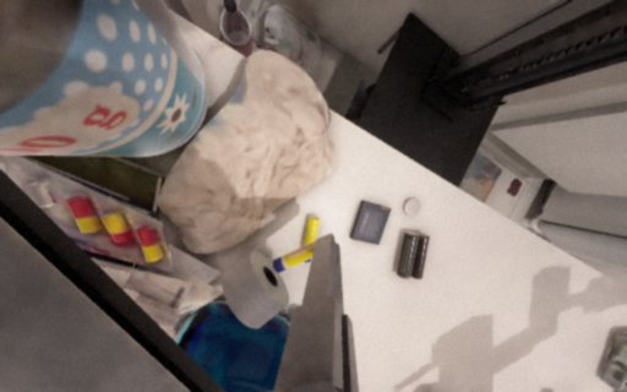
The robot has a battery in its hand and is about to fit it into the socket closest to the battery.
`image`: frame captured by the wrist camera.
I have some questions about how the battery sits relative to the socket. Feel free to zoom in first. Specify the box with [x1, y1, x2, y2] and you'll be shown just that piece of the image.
[230, 180, 360, 310]
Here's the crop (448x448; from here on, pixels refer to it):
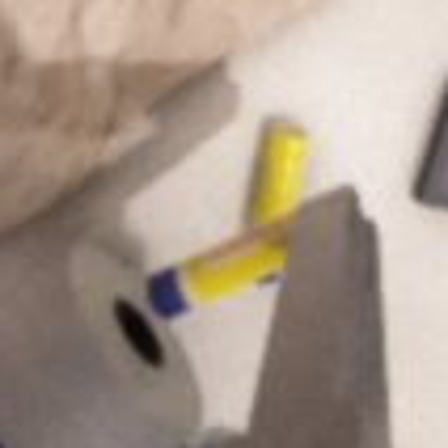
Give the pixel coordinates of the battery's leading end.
[152, 300]
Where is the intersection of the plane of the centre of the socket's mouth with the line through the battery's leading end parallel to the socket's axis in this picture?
[127, 319]
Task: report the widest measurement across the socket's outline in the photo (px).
75
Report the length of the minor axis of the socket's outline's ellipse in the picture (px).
24
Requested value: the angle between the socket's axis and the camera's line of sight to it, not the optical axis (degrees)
72
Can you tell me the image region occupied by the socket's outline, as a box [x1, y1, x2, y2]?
[116, 301, 161, 365]
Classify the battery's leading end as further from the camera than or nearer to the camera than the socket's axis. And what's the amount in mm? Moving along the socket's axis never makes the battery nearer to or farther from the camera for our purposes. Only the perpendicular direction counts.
Can't tell exactly from this view: probably between 7.0 mm nearer and 5.0 mm further. I'd look again from closer, or from another side.
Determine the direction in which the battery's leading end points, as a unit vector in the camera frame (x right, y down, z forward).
[-0.89, 0.44, 0.13]
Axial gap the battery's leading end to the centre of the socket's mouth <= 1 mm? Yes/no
no
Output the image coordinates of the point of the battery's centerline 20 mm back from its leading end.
[233, 263]
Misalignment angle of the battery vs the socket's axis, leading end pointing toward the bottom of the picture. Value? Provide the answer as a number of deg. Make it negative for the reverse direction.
-13
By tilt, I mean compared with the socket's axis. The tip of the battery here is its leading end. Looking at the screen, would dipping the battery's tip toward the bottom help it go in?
Yes
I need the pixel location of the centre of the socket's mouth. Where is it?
[139, 332]
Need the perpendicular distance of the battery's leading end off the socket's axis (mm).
4.0
